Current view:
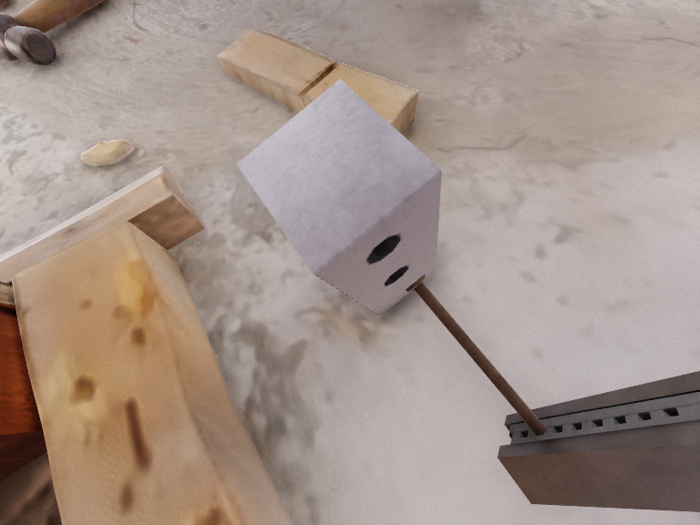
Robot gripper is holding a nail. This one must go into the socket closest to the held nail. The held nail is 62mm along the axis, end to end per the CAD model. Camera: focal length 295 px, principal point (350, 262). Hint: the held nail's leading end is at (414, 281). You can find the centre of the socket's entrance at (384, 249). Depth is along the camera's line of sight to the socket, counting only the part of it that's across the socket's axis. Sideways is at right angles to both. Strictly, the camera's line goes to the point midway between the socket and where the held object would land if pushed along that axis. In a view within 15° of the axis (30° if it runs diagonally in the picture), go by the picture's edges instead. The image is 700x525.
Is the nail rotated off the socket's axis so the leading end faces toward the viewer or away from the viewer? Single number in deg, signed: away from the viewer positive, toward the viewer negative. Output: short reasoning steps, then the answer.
If it were straight, the nail would be seen about 79° from end-on
It's seen about 91° from end-on
Its back end leans 91 - 79 = 12° away from the viewer, so its leading end points toward the viewer
So: -12
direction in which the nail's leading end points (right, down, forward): [-0.62, -0.77, 0.16]
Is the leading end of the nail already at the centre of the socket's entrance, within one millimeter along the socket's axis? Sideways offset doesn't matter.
no
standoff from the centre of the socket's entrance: 12.1 mm
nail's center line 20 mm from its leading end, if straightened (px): (470, 346)
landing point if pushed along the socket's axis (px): (385, 248)
